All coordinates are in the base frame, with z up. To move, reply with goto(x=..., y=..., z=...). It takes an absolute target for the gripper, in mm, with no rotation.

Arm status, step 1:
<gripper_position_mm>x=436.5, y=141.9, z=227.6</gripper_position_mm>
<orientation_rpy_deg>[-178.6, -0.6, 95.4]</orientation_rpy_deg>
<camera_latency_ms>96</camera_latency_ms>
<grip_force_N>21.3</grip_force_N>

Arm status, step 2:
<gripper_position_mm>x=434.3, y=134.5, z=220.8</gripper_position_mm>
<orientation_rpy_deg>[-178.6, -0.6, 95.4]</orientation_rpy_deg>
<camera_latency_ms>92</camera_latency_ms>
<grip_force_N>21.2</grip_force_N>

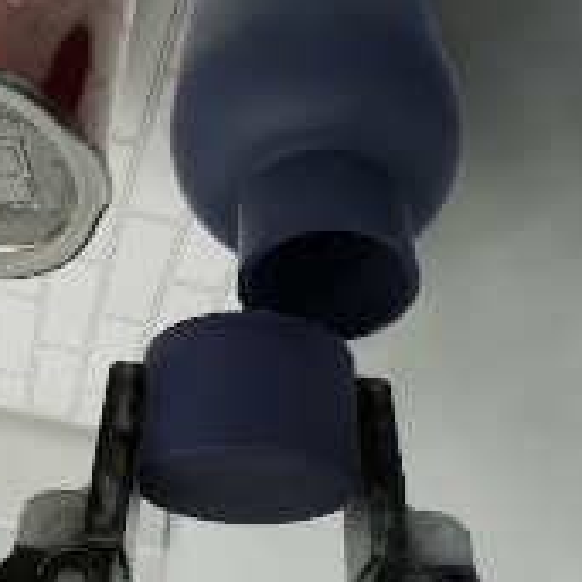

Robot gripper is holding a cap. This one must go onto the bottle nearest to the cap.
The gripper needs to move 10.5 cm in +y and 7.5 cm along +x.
goto(x=509.3, y=239.5, z=220.8)
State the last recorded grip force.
21.2 N
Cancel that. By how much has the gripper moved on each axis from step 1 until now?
x=-2.2, y=-7.4, z=-6.8
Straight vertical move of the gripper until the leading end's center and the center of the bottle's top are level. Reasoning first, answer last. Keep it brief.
Now at x=434.3, y=134.5, z=220.8
Move by x=0.0, y=0.0, z=-9.8
x: 434.3 + 0.0 = 434.3
y: 134.5 + 0.0 = 134.5
z: 220.8 - 9.8 = 211.0
Answer: goto(x=434.3, y=134.5, z=211.0)
